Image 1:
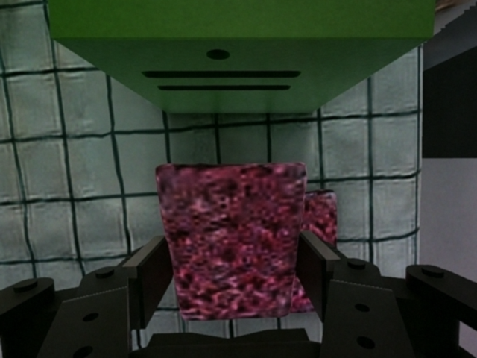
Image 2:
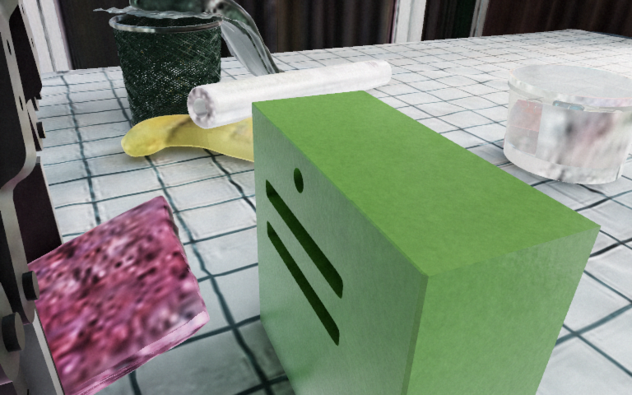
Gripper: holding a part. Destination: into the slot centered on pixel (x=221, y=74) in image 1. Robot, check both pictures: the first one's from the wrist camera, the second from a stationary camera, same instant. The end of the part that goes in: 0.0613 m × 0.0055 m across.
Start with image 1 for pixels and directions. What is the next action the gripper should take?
Tilt the part's rear end 20.9° nearer to the camera, pivoting on its leading end. Move the part 3.1 mm to the left and 6.0 mm further from the camera. Then slide it straight in.
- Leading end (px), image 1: [230, 163]
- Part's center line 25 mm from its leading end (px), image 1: [232, 215]
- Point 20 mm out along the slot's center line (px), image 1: [222, 124]
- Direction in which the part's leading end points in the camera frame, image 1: [-0.01, -0.90, -0.44]
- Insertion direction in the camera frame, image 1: [0.00, -1.00, -0.09]
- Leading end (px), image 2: [185, 245]
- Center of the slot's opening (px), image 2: [297, 230]
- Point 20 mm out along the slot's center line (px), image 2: [237, 243]
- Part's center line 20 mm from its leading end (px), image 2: [119, 281]
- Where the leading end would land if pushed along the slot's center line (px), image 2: [302, 220]
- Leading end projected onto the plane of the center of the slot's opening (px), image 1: [229, 69]
